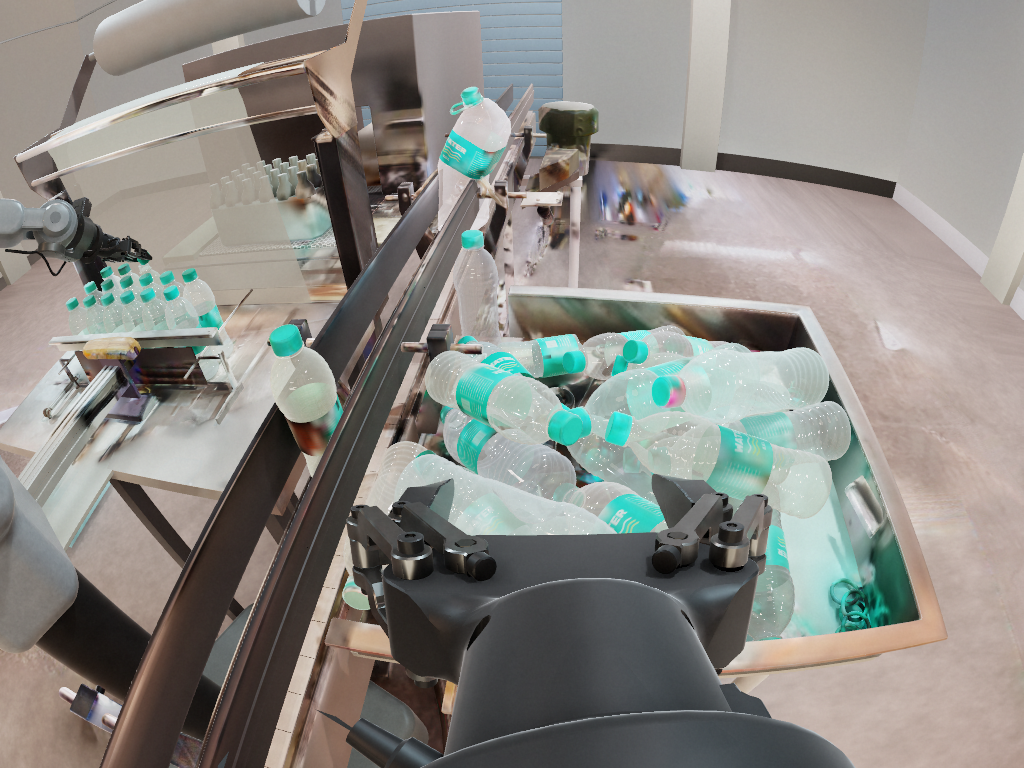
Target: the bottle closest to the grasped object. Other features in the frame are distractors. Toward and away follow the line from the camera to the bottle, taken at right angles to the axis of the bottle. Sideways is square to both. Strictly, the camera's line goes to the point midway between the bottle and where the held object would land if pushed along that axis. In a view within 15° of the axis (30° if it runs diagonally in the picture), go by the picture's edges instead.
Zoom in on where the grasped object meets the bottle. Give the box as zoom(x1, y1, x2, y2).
zoom(100, 220, 200, 320)
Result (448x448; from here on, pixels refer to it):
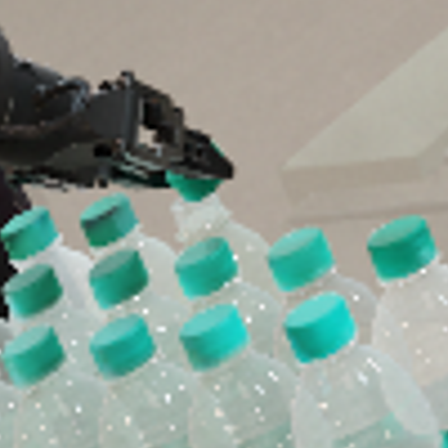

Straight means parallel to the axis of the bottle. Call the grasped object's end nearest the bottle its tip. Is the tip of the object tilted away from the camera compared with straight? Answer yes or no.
yes

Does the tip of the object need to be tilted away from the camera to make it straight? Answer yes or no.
no

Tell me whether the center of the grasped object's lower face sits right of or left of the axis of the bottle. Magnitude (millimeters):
Can't tell exactly from this view: somewhere between 3.0 mm right and 14.0 mm right. A closer look or another angle would help.

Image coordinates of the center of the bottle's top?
(192,197)

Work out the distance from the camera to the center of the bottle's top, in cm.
131.3 cm

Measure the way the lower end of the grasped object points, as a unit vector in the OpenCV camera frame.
[0.05, 0.45, 0.89]

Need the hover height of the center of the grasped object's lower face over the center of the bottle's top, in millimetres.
8.7

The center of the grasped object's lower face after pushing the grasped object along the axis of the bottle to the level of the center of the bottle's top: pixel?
(211,193)

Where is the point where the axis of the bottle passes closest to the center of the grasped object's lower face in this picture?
(187,182)
